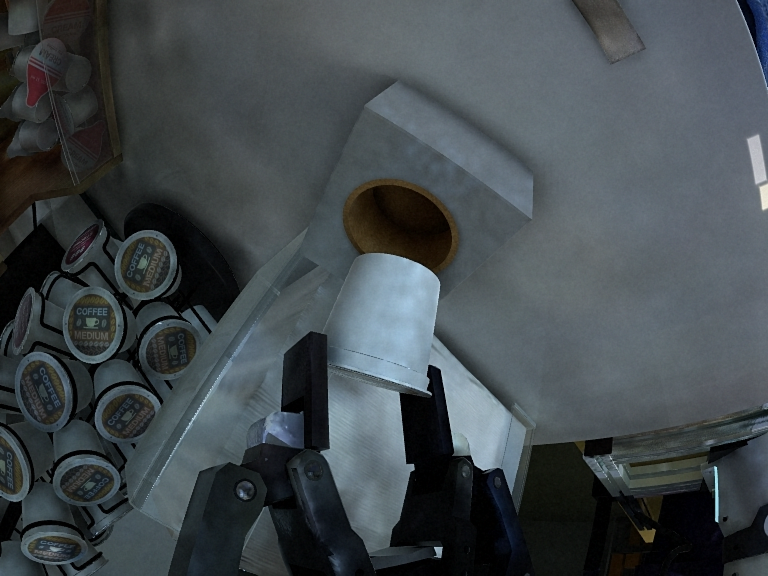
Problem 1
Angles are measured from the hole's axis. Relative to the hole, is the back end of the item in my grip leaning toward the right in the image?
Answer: Yes
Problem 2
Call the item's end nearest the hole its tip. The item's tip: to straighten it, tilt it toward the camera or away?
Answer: Away, by 20°.
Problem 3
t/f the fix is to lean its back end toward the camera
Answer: true
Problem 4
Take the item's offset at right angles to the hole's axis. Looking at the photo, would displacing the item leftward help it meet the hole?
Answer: Yes
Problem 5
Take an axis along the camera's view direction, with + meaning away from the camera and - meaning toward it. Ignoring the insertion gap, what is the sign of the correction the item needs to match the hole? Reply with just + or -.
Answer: -
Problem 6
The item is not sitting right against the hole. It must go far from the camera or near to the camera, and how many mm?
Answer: Near to the camera, by 13.9 mm.
